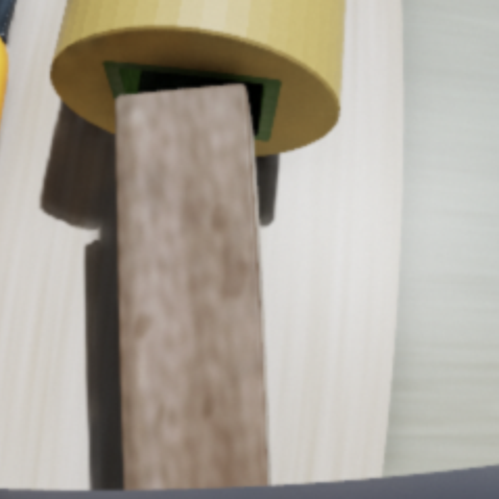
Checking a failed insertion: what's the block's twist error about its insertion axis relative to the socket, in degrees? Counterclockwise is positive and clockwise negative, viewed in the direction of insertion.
6°
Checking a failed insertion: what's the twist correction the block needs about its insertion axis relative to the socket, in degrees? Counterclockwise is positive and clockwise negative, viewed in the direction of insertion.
-6°
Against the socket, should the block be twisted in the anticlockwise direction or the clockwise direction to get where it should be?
clockwise
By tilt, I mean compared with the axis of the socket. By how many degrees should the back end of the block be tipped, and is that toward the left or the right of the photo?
10°, toward the left.
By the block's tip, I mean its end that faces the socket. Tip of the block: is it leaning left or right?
Left.
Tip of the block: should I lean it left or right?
Right.
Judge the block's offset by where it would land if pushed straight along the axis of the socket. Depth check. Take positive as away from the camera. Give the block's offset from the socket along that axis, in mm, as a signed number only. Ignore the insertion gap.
-8.1
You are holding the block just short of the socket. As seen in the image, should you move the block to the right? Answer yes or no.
Yes
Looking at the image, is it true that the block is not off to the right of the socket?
Yes
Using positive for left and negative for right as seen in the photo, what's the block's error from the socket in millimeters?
+1.1 mm
